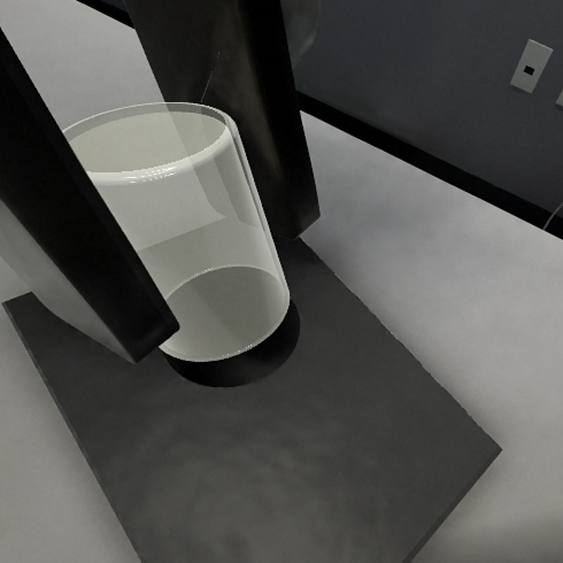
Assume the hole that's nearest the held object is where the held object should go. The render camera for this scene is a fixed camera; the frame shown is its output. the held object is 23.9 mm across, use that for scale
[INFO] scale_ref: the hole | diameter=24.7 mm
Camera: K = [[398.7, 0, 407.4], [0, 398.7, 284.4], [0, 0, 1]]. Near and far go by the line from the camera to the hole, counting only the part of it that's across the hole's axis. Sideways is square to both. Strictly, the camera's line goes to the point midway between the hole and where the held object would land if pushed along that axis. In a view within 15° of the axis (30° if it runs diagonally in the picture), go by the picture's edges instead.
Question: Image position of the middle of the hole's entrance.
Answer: [233, 326]

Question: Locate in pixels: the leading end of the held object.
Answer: [223, 307]

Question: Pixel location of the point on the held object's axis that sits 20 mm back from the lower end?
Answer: [182, 218]

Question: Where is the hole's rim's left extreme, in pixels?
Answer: [160, 342]

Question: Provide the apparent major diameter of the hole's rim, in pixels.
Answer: 141

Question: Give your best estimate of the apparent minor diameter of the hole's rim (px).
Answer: 110

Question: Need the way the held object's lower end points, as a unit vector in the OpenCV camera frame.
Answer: [-0.03, 0.70, 0.71]

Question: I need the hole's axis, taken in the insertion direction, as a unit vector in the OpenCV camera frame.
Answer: [-0.23, 0.59, 0.77]

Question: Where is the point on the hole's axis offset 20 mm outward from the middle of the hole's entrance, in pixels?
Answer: [220, 260]

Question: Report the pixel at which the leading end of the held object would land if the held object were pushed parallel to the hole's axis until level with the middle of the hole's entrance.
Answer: [226, 321]

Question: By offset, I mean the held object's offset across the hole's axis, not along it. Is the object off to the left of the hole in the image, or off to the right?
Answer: It's off to the left.

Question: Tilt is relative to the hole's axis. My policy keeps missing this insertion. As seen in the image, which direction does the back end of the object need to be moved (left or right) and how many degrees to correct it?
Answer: Right, 7.7 degrees

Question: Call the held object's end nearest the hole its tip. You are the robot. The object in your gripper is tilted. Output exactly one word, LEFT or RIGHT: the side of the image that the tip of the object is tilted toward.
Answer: RIGHT

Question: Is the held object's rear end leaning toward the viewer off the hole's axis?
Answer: no

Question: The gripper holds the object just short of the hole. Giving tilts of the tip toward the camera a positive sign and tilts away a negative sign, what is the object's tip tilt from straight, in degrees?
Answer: +11.5°

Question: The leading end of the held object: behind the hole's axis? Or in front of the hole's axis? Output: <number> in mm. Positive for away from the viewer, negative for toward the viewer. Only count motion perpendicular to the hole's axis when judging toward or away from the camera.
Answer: 1.6
